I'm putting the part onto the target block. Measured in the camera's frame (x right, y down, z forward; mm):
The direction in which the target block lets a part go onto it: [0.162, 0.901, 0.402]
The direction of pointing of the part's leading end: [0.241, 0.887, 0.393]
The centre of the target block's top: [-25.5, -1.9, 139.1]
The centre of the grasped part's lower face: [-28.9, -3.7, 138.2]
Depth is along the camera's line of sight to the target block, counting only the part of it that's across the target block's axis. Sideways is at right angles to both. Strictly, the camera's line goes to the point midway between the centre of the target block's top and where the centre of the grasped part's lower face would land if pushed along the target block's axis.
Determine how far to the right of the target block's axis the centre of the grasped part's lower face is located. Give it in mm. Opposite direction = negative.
-3.0
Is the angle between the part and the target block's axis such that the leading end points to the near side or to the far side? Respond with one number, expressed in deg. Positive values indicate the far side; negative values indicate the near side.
-1
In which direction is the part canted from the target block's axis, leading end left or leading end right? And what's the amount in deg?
4° right
